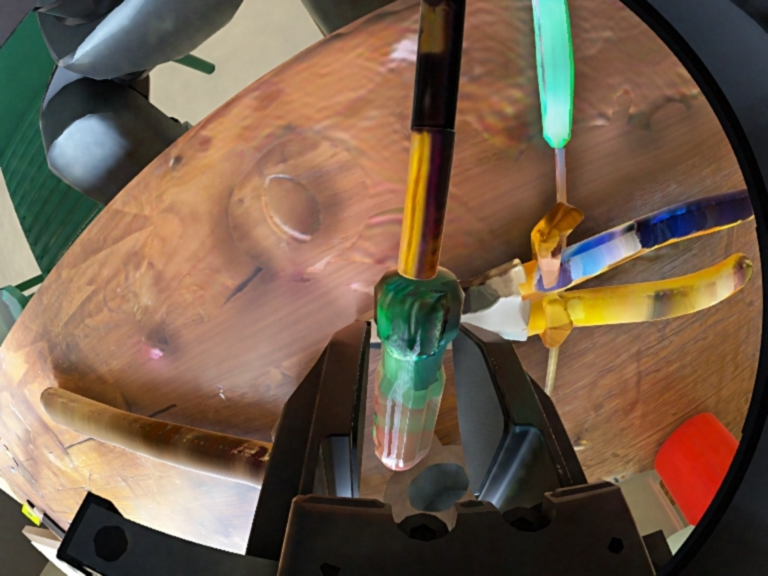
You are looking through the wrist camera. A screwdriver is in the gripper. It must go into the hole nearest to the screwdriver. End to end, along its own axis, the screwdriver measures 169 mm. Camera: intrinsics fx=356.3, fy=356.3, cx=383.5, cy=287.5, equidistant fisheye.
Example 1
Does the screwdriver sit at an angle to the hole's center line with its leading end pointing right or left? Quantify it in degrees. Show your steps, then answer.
Leading end at [399, 456]
50 mm back along its center line: [412, 366]
If it were straight, that would be at [353, 358]
The difference has a component of 50.1 px right
At about 3.04 px/mm, that's 50.1 / 3.04 = 16.5 mm
Its rear end leans asin(16.5 / 50) = 19° that way, so its leading end points left
Final answer: 19° left
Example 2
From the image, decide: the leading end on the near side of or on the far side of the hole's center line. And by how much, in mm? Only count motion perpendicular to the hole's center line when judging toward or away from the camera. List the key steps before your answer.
Leading end at [399, 456], hole at [437, 486]
Gap along the axis ≈ 20.6 mm
Pushed straight in, it lands at [414, 484]
Its miss has a component of 11.1 px to the far side
Scale that way ≈ 1.66 px/mm
Offset = 11.1 / 1.66 = 6.7 mm
Final answer: 6.7 mm to the far side
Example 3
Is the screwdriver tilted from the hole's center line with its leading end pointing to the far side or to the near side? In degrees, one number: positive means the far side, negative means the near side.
+16
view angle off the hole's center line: 40°
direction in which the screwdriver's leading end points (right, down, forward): [-0.05, 0.88, 0.48]
